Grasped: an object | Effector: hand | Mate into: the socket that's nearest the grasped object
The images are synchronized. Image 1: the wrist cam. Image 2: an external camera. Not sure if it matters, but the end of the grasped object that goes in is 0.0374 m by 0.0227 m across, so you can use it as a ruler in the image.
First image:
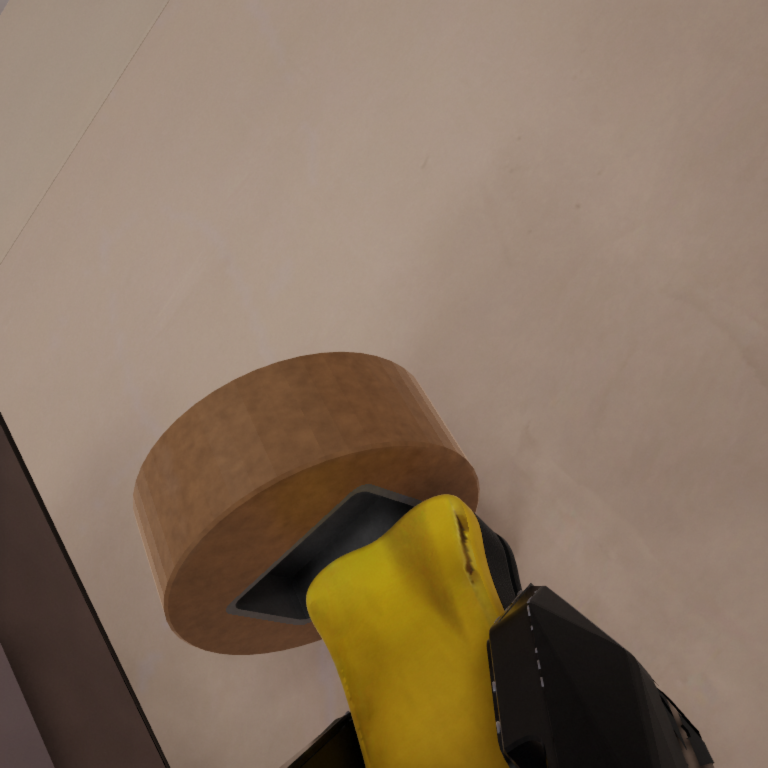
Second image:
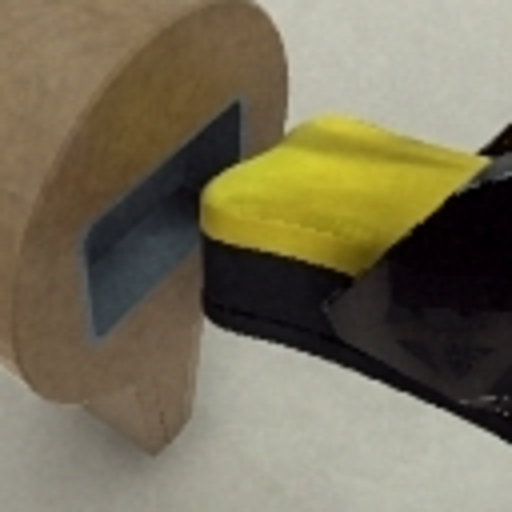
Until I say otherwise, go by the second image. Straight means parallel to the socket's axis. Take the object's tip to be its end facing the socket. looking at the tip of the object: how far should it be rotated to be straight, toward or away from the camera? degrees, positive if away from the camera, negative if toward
-9°
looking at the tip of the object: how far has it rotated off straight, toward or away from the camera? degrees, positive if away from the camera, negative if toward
+9°
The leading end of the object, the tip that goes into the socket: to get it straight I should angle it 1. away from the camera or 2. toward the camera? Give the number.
2
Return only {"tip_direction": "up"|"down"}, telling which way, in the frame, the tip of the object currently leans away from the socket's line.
{"tip_direction": "down"}
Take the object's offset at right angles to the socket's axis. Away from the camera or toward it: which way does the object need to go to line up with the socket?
toward
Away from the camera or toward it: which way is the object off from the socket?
away
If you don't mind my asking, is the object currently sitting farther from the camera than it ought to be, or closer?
farther
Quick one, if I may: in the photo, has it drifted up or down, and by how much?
Up, 7.3 mm
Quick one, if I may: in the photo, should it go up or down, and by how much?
Down, 7.3 mm
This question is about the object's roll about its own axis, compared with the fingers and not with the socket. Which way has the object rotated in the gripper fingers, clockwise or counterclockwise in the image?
Clockwise
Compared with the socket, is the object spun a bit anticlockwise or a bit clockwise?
clockwise
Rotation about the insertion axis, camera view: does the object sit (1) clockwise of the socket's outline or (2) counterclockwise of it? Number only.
1
